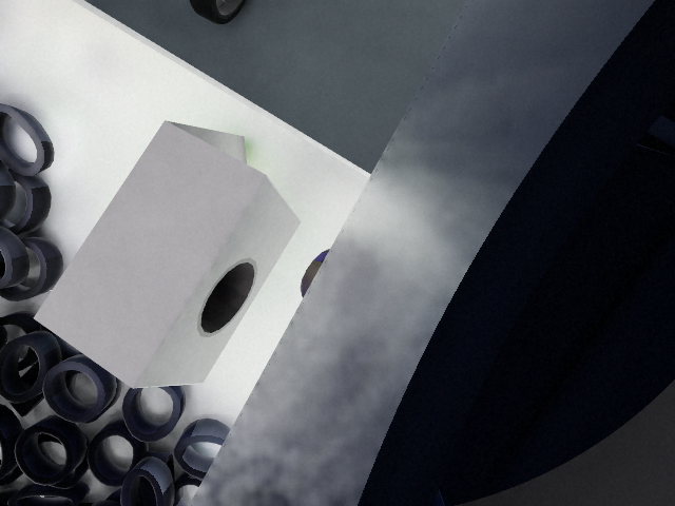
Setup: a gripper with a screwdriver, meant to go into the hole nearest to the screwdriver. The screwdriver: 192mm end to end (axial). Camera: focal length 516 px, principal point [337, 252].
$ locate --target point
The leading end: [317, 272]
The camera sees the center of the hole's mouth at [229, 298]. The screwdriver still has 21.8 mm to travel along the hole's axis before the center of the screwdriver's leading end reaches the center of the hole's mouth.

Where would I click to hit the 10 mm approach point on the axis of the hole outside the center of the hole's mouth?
[252, 312]
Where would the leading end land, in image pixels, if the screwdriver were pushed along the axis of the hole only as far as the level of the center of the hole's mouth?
[266, 243]
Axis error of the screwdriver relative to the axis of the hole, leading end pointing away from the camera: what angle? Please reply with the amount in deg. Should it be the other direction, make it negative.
7
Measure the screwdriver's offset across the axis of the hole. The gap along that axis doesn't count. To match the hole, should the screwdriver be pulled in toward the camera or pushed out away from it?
Pulled in
